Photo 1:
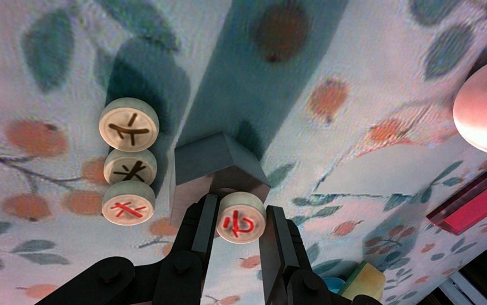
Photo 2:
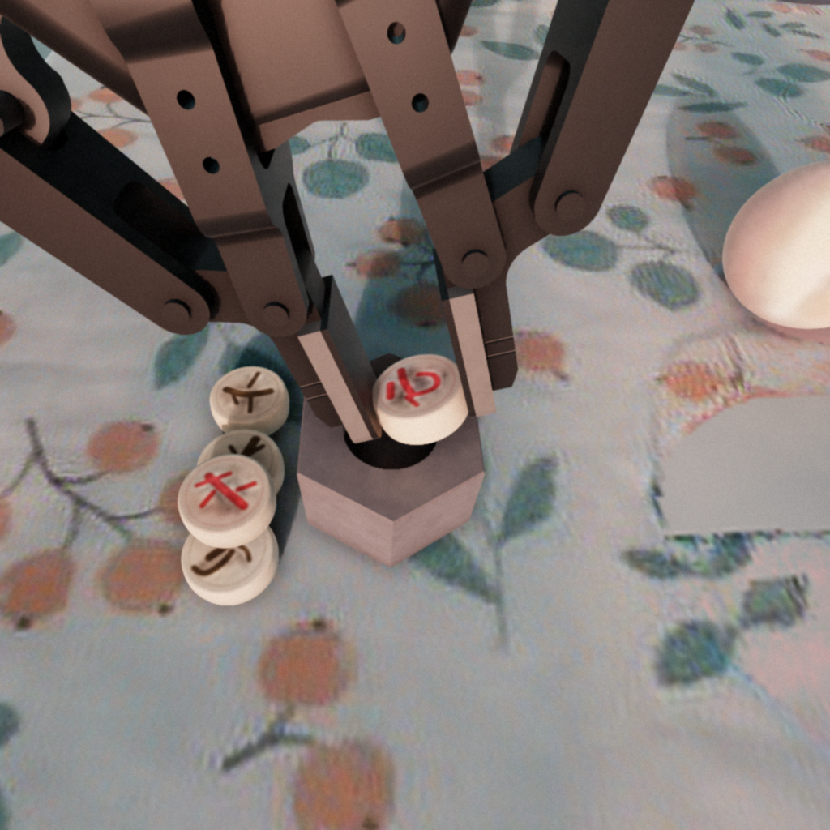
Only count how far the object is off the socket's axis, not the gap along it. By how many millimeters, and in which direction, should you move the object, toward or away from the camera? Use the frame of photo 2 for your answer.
3.0 mm toward the camera
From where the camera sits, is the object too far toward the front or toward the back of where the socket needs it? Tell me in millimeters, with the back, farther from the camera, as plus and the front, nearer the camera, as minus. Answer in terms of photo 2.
+3.0 mm
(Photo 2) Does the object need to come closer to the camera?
Yes.
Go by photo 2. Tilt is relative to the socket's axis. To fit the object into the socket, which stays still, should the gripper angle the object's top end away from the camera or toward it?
Angle the top end 7 degrees toward the camera.
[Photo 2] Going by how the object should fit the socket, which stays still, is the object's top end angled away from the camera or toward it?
The top end is angled 7 degrees away from the camera.
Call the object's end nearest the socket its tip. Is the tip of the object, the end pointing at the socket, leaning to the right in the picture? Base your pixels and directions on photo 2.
Yes
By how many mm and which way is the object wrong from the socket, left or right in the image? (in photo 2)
8.8 mm right
